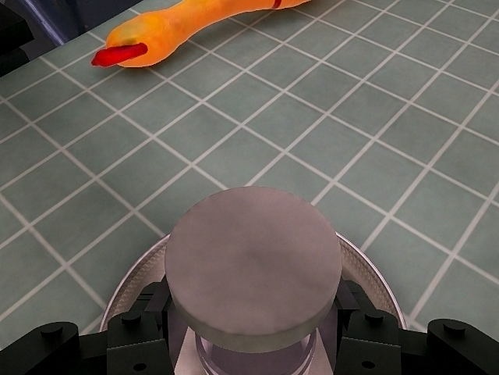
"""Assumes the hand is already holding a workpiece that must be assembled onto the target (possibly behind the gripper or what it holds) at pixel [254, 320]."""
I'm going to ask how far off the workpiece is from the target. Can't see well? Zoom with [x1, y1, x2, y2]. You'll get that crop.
[130, 115, 390, 375]
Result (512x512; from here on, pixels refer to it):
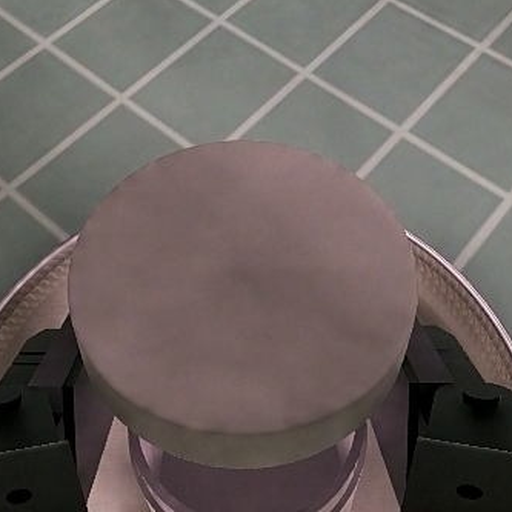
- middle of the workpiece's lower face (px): [242, 305]
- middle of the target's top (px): [245, 405]
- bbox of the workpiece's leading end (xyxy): [78, 181, 407, 469]
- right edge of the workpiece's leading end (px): [405, 300]
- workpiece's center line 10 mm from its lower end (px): [242, 270]
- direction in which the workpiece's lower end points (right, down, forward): [0.01, 0.69, 0.73]
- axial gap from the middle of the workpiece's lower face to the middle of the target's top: 32.7 mm
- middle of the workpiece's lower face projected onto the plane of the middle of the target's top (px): [245, 383]
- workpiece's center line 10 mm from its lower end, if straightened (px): [241, 275]
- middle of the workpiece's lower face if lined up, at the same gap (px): [242, 331]
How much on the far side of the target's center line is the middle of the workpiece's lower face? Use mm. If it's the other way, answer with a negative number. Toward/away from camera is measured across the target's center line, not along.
4.4
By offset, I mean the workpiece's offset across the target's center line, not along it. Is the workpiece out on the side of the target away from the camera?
Yes
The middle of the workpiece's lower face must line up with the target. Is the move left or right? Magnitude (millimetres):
0.2 mm left
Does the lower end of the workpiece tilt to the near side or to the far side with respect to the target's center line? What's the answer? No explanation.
near side
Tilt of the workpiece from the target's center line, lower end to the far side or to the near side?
near side
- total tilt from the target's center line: 5.6°
